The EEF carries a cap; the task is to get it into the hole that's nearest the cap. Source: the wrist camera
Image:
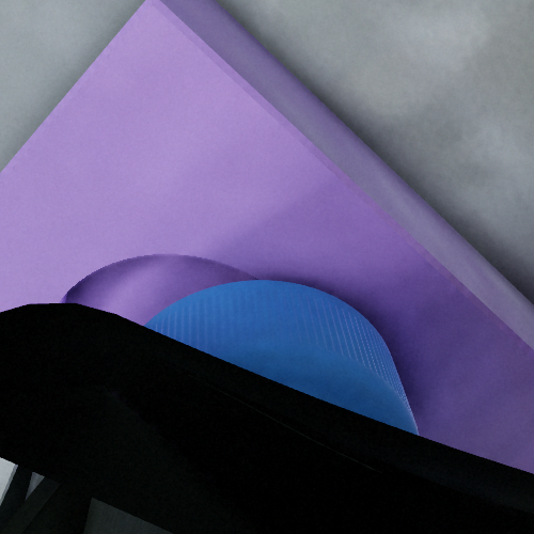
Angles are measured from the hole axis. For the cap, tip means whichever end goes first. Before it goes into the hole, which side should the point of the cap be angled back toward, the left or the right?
It should be angled back toward the right.

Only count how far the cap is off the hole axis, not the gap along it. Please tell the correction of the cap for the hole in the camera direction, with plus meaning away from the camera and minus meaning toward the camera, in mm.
+2.3 mm

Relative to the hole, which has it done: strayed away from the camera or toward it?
toward

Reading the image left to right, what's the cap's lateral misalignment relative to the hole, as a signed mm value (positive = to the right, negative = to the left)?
+9.0 mm

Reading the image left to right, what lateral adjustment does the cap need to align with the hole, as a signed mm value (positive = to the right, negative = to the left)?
-9.0 mm

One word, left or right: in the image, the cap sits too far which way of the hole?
right

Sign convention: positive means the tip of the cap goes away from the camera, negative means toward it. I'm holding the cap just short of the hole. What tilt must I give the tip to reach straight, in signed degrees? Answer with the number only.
-3
